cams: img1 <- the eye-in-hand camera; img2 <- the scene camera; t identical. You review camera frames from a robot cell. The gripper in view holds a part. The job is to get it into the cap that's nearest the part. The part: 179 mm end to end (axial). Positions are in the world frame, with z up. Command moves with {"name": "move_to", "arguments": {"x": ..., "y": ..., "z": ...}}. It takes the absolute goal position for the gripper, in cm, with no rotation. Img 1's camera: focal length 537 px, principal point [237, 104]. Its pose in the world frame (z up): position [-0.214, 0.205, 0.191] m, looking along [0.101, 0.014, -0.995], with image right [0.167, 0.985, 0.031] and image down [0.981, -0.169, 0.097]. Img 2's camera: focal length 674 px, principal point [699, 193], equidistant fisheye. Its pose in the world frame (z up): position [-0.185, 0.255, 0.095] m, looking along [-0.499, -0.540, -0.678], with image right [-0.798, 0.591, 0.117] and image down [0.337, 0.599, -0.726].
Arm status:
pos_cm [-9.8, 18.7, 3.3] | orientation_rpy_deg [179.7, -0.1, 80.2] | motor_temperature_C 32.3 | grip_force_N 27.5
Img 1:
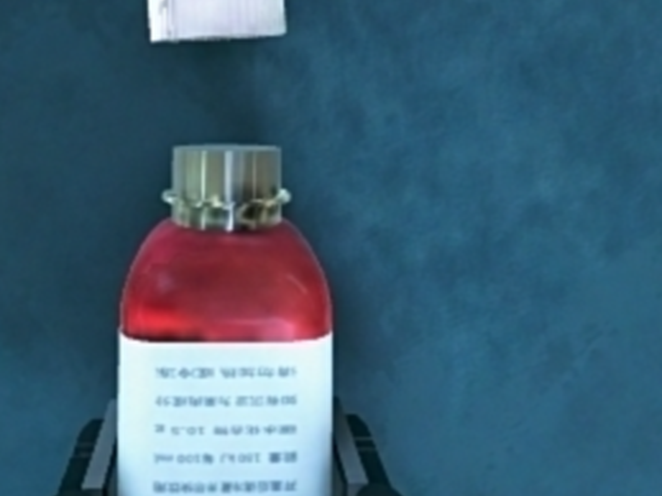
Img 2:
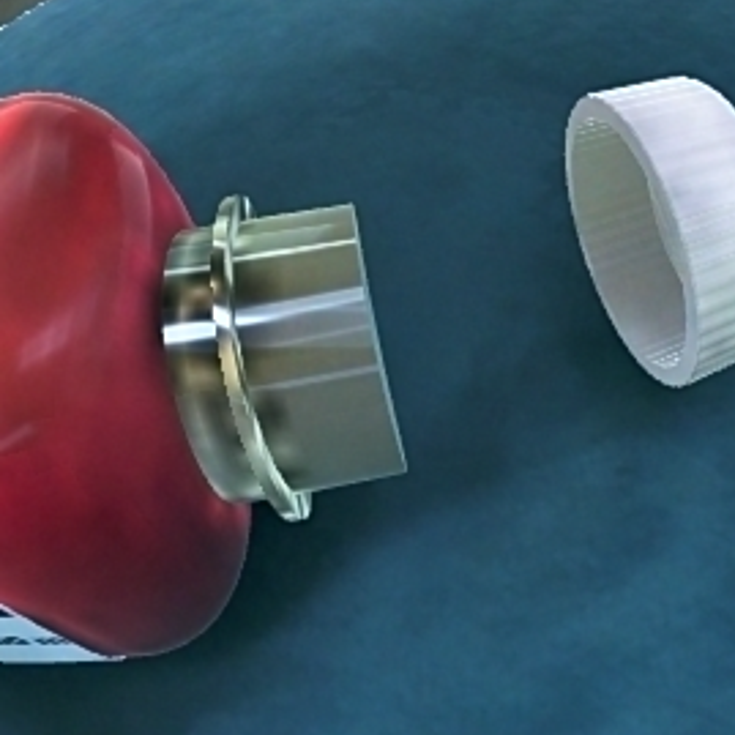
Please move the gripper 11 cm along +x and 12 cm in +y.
{"name": "move_to", "arguments": {"x": 1.2, "y": 30.7, "z": 3.3}}
